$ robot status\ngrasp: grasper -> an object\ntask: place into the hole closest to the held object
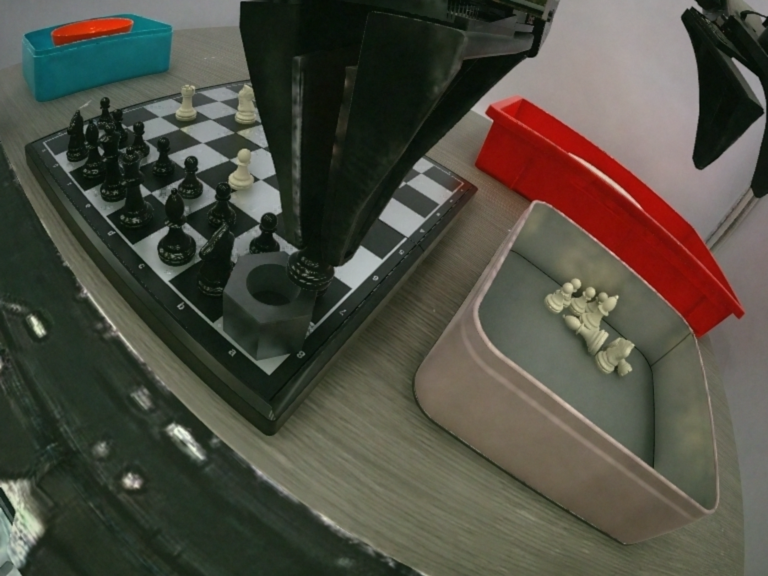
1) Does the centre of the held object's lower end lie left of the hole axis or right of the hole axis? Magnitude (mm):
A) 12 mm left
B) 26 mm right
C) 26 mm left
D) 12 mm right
D
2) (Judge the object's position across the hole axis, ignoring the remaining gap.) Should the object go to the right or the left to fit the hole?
It should go to the left.
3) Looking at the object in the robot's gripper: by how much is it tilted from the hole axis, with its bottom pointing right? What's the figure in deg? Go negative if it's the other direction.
-4.6
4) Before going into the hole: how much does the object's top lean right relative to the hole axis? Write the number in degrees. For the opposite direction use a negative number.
4.6
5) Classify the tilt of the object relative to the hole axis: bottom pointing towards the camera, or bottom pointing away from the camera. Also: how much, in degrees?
Towards, 9.7 deg
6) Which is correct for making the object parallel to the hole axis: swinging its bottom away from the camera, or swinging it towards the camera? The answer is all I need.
Away
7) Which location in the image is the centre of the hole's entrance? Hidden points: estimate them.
(273, 283)
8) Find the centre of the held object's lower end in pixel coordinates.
(307, 275)
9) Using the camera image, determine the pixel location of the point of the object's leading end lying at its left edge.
(285, 268)
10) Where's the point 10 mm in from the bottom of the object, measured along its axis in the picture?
(316, 254)
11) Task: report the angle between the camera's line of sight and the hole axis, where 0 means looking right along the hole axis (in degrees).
42.4 deg
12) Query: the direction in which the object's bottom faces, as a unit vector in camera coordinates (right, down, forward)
[-0.40, 0.75, 0.53]
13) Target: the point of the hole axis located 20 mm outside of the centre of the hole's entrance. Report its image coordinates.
(280, 244)
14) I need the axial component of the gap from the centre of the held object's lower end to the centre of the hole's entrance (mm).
7 mm
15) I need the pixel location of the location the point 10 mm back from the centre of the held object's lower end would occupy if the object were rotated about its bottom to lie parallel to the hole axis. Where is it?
(313, 256)
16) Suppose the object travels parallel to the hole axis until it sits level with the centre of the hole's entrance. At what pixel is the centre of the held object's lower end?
(304, 288)
